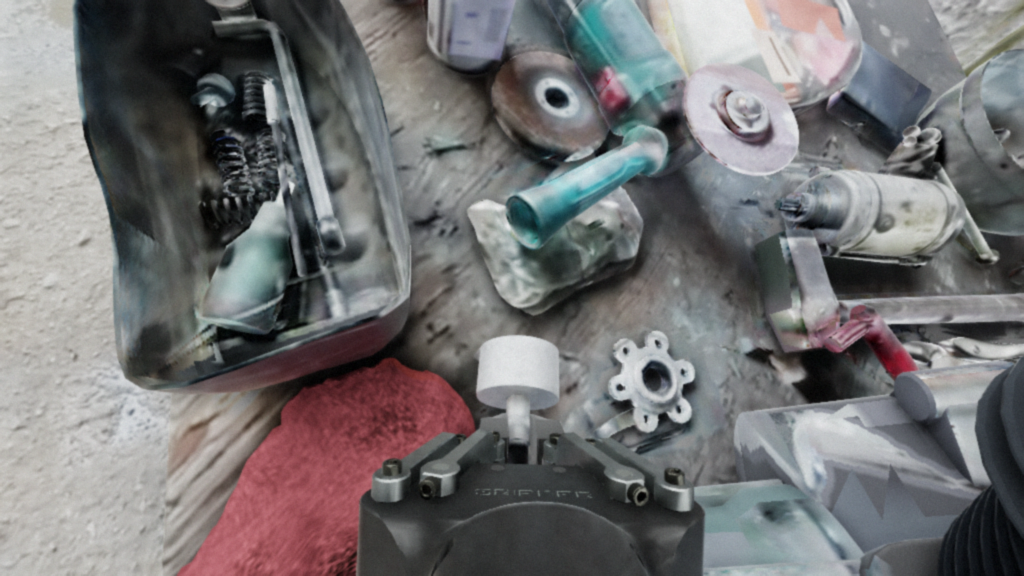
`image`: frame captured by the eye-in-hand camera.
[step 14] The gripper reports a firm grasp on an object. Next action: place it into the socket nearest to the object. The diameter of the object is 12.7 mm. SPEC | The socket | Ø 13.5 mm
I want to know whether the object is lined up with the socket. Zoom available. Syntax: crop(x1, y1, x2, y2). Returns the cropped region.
crop(450, 380, 590, 520)
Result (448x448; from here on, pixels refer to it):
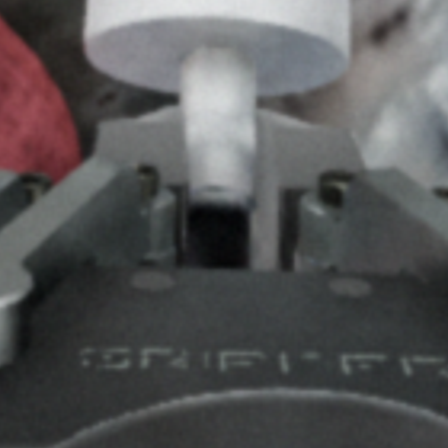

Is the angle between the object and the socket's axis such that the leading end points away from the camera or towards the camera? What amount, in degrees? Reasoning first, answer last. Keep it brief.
If it were straight, the object would be seen about 73° from end-on
It's seen about 57° from end-on
Its back end leans 73 - 57 = 16° towards the camera, so its leading end points away from the camera
So: Away, 16 degrees

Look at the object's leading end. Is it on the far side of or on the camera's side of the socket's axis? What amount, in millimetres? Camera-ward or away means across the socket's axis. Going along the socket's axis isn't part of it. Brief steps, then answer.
Leading end at [218, 60], socket at [216, 60]
Gap along the axis ≈ 1.5 mm
Pushed straight in, it lands at [218, 52]
Its miss has a component of 8.3 px towards the camera
Scale that way ≈ 1.73 px/mm
Offset = 8.3 / 1.73 = 4.8 mm
So: Camera's side, 4.8 mm

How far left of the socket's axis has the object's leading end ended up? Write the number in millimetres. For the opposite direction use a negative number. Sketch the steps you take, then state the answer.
Leading end at [218, 60], socket at [216, 60]
Gap along the axis ≈ 1.5 mm
Pushed straight in, it lands at [218, 52]
Its miss has a component of 2.3 px right
Scale that way ≈ 5.63 px/mm
Offset = 2.3 / 5.63 = 0.4 mm
So: -0.4

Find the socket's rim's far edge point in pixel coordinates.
[215, 71]

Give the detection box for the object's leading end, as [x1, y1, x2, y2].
[182, 39, 254, 80]

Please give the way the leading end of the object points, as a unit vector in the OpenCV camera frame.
[0.02, -0.66, 0.75]

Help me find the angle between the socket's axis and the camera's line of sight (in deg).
73 degrees

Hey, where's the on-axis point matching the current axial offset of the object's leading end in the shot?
[215, 68]

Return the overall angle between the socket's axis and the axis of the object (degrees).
16 degrees
